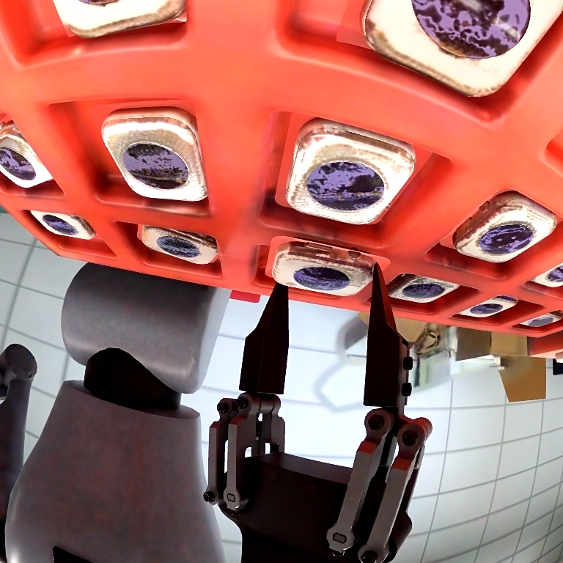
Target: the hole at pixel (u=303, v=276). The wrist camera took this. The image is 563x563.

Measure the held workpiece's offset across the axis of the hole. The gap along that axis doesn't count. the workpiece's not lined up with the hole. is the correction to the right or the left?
to the left
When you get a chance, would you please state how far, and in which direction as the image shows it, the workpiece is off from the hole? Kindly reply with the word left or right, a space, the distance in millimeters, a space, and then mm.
right 9 mm
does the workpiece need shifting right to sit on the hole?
no
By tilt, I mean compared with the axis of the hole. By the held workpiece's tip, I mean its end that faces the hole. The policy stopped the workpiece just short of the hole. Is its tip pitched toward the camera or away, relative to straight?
Its tip is pitched away from the camera.
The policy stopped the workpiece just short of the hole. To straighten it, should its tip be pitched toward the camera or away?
Its tip should be pitched toward the camera.
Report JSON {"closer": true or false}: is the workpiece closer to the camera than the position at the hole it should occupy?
{"closer": true}
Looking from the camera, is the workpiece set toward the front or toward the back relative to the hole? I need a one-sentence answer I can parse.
It is set toward the front.
